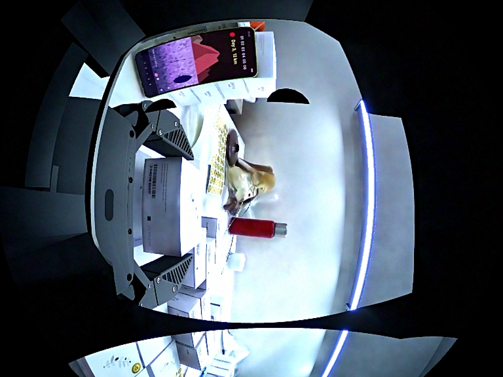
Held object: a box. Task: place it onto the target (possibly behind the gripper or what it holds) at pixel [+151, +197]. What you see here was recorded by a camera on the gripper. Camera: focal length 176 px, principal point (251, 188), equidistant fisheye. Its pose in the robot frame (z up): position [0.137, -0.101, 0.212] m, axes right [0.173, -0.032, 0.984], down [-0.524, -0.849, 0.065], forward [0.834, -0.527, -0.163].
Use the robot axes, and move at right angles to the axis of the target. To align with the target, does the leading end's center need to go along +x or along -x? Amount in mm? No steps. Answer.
+x, 6 mm

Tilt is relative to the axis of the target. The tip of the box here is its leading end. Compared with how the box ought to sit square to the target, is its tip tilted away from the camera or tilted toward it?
Toward it

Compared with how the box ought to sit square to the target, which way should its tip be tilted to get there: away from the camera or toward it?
Away from the camera

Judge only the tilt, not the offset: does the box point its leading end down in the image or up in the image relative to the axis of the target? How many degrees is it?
down, 5°

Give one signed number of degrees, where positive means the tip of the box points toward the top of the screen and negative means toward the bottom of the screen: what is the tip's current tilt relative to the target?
-5

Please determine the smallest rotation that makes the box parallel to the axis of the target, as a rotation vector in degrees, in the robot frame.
[-3, -12, 0]

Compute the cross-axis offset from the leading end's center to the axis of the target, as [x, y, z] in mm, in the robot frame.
[5.5, 8.3, 0.0]

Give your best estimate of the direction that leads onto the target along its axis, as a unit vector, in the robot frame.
[0.00, 0.00, -1.00]

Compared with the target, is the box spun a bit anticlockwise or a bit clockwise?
anticlockwise

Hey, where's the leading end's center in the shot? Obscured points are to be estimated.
(159, 205)

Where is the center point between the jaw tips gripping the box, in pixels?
(189, 206)

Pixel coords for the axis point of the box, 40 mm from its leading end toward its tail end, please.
(187, 206)

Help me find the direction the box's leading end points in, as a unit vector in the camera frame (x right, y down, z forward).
[-1.00, 0.00, -0.04]

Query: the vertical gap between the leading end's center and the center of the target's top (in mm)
15 mm

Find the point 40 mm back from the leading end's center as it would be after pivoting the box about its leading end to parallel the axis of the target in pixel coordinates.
(185, 209)

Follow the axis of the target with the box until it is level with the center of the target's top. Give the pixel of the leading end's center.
(151, 204)
